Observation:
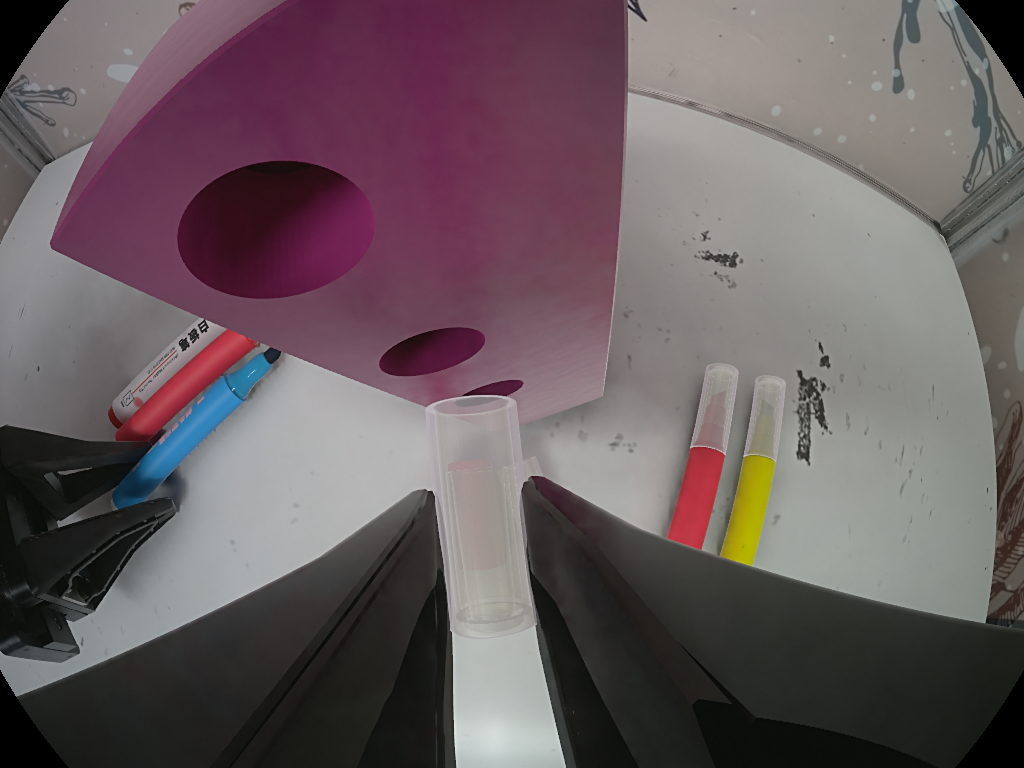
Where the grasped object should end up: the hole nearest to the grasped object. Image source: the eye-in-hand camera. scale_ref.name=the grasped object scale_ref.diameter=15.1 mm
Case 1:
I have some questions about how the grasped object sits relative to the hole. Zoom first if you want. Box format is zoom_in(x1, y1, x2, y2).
zoom_in(250, 230, 750, 730)
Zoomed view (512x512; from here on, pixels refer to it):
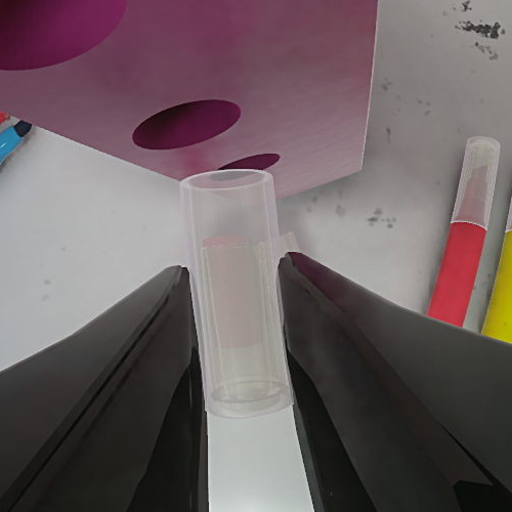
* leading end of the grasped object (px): (226, 180)
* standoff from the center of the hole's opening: 7.3 mm
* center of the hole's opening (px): (187, 127)
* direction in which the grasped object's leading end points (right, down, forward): [-0.11, -0.96, 0.26]
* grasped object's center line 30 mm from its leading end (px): (245, 366)
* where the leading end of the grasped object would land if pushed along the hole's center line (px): (214, 139)
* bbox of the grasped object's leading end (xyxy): [179, 168, 272, 190]
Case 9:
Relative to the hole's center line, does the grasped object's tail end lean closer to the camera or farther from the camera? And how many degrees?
farther, 1°
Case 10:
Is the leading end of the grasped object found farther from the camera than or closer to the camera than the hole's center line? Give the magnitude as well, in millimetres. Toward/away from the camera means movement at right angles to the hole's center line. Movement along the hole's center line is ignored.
farther, 8.6 mm
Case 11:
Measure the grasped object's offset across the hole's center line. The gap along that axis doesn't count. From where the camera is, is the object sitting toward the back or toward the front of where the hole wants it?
back
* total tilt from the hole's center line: 11°
